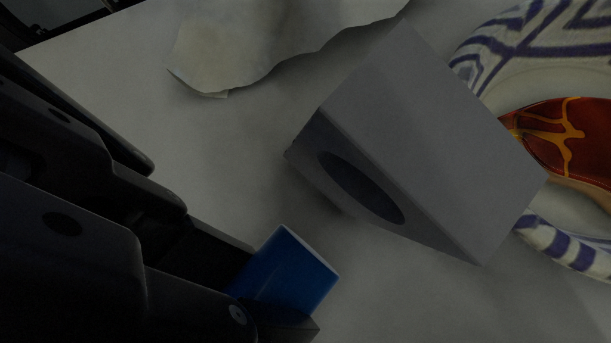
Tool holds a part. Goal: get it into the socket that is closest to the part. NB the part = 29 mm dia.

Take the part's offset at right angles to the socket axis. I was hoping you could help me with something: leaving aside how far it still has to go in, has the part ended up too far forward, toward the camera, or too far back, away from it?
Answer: back
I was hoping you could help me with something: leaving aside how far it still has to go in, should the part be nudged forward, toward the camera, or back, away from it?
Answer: forward
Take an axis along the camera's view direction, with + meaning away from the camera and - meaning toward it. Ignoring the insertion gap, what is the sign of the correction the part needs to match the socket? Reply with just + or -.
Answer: -
